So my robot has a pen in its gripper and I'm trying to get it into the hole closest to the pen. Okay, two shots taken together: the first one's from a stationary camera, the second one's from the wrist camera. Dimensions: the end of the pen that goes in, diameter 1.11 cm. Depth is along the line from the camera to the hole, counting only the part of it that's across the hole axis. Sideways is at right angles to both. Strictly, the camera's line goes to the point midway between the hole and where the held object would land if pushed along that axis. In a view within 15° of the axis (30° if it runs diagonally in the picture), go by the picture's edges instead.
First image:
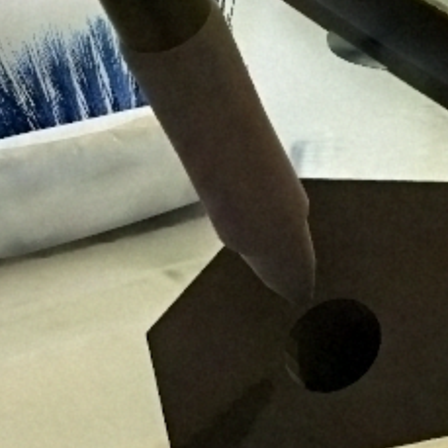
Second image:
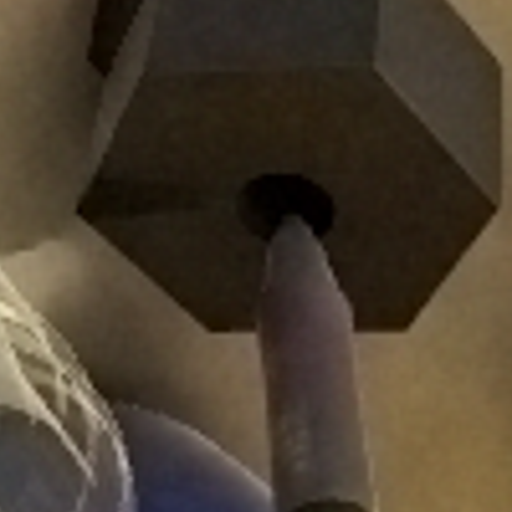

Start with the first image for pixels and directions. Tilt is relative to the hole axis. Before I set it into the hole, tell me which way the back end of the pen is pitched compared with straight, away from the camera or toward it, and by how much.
Away from the camera by 3°

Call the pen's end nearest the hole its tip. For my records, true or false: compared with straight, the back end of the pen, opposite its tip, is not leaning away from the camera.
False

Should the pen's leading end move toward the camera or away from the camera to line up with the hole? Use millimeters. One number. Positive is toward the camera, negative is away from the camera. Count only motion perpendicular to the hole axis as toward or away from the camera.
4.0

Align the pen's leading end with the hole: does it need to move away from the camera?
no

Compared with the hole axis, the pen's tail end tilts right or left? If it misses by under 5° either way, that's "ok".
right
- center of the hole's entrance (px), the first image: (332, 344)
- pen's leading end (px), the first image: (302, 297)
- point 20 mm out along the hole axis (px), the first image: (264, 268)
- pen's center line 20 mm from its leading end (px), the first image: (251, 193)
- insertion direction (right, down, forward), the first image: [0.38, 0.44, 0.81]
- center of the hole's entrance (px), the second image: (284, 209)
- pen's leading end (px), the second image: (290, 220)
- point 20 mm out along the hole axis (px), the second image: (270, 325)
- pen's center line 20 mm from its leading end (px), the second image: (305, 337)
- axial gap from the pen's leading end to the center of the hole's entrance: 5.9 mm
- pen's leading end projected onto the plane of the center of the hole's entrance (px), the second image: (294, 188)
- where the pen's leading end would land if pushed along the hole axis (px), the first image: (321, 318)

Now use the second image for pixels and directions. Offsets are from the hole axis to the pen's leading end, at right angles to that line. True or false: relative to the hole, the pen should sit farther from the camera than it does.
True

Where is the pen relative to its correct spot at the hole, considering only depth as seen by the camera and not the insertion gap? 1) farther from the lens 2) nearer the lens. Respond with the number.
2
